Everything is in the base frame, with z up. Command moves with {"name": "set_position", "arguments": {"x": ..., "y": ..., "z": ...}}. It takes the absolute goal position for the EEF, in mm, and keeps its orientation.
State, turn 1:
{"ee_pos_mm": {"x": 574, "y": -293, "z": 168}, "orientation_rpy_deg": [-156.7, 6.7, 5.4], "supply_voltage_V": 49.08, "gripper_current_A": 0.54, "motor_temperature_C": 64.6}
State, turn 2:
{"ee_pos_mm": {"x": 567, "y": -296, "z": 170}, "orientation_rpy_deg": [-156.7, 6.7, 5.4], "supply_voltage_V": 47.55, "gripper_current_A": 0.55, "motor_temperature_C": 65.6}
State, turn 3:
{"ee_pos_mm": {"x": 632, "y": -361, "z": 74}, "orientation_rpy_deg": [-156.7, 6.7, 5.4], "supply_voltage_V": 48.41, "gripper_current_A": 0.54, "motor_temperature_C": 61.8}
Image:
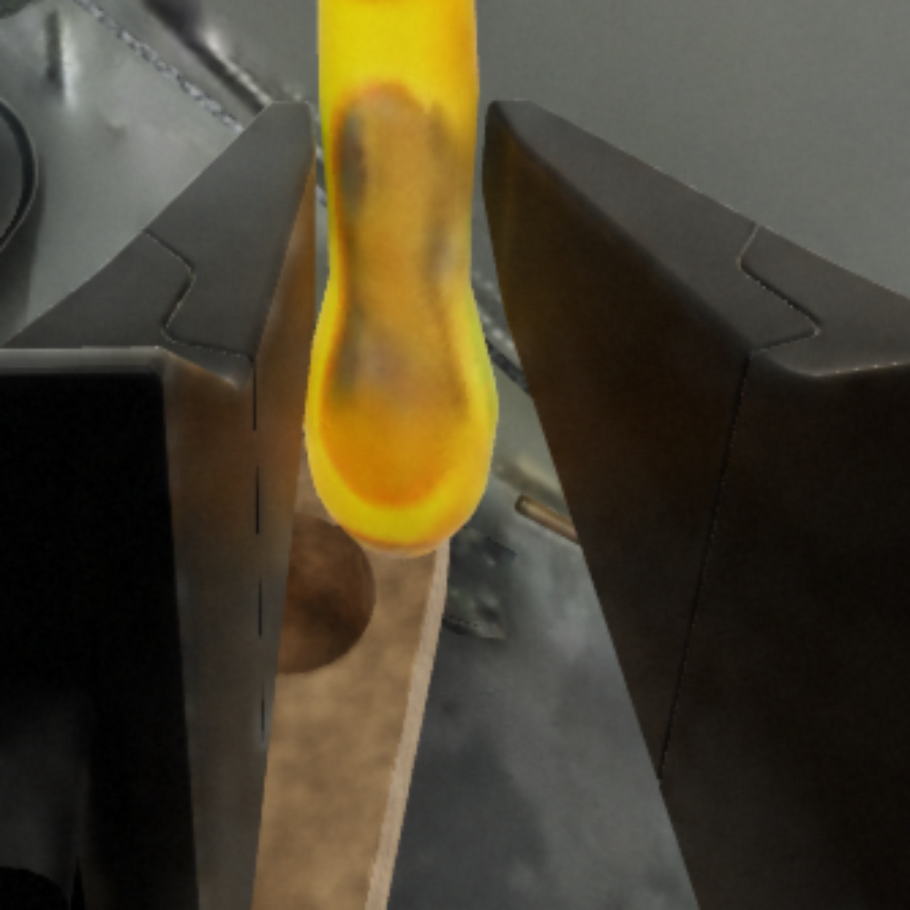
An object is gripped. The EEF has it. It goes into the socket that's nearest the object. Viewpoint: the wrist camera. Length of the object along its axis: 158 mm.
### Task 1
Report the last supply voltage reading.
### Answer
48.41 V
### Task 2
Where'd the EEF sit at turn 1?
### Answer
{"x": 574, "y": -293, "z": 168}
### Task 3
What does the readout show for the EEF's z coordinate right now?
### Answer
74 mm
